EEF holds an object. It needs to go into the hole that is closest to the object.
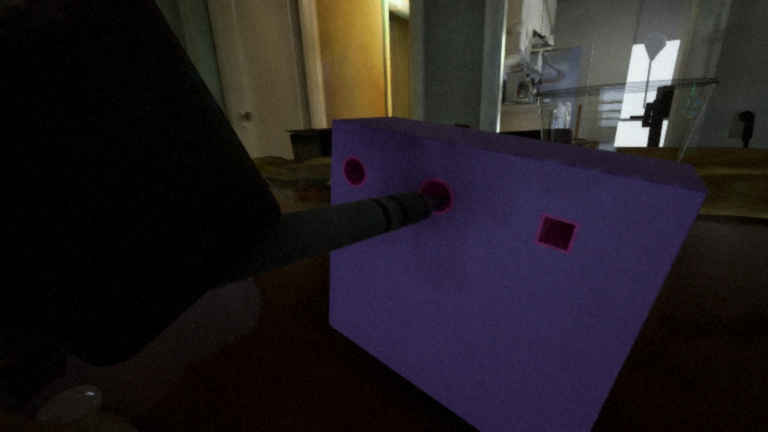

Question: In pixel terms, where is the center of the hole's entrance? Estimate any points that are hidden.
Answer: (435, 196)
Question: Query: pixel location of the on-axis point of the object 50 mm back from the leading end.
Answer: (278, 245)
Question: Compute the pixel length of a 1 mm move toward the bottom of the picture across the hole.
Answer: 3.7
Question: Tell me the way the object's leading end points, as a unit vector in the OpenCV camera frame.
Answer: [0.63, -0.17, 0.76]
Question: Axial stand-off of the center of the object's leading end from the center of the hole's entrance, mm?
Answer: 1 mm
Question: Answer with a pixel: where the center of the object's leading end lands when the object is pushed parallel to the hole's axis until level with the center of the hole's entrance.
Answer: (443, 200)
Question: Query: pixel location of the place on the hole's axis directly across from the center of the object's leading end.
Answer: (434, 197)
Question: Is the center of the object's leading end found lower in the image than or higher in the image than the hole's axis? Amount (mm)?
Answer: Lower, 2 mm
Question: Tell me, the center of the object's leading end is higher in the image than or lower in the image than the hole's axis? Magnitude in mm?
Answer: Lower, 2 mm
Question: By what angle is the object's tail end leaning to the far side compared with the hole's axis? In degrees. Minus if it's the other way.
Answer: -2
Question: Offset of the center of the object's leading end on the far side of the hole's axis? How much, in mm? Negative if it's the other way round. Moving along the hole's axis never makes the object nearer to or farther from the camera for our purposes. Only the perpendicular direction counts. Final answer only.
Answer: -2
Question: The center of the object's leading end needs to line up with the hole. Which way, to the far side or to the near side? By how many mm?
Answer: Far side, 2 mm
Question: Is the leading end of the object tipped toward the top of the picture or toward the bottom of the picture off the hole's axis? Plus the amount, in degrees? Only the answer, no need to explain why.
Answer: Down, 5°
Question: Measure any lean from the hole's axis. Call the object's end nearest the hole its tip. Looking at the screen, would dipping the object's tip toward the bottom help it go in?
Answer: No
